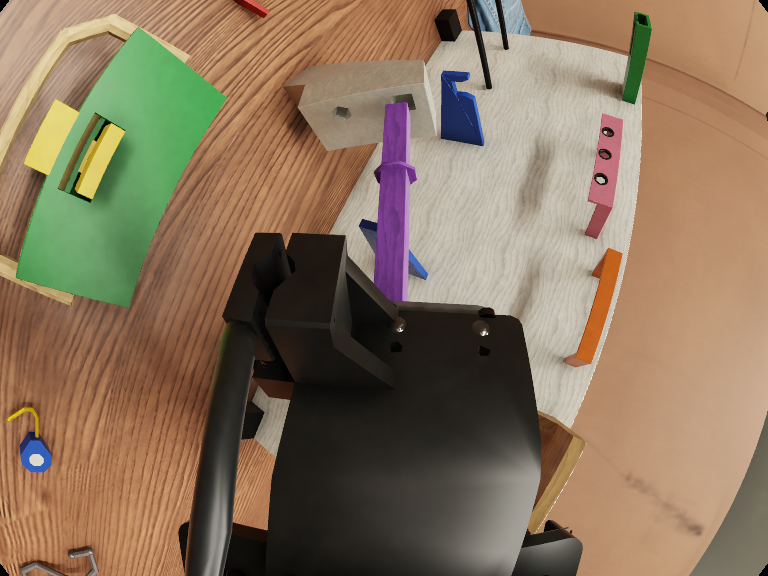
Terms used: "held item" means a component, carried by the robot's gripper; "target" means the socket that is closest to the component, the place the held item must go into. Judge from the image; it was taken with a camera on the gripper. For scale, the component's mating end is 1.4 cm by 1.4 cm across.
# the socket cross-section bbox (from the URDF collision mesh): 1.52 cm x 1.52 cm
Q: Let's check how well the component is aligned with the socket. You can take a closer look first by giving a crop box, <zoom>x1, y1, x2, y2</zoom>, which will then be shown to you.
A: <zoom>340, 70, 450, 180</zoom>
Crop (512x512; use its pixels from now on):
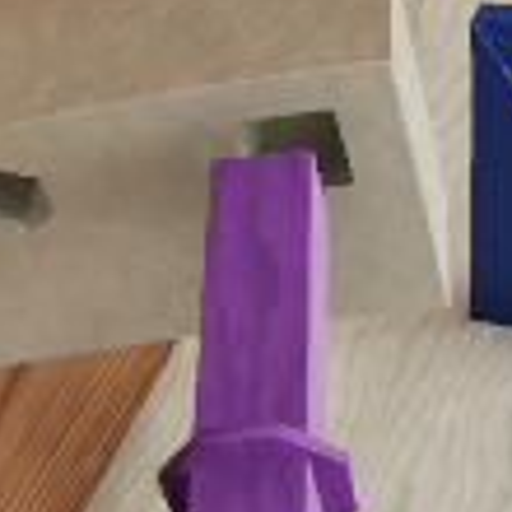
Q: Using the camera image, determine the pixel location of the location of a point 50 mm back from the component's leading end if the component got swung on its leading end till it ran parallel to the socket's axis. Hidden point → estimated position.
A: [253, 459]
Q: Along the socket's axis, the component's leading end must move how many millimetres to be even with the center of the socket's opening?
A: 8.3 mm
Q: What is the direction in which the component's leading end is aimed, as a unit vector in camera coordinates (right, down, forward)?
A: [0.05, -0.96, 0.29]
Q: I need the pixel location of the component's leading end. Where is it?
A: [270, 188]
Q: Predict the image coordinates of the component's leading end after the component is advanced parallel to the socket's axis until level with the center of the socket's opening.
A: [273, 151]
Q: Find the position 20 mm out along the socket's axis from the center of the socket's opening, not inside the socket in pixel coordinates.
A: [288, 246]
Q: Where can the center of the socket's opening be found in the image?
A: [292, 153]
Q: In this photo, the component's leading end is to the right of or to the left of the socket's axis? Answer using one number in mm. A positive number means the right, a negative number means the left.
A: -2.8
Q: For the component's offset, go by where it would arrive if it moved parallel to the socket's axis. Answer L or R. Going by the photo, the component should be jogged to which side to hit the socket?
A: R
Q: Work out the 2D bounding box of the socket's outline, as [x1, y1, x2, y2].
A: [228, 108, 355, 197]
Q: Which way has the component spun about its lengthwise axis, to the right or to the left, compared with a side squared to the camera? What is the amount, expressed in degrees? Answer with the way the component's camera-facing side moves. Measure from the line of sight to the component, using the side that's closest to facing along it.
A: left, 12°
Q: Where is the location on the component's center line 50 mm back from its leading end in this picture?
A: [260, 458]
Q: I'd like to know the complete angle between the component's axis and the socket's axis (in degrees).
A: 1°
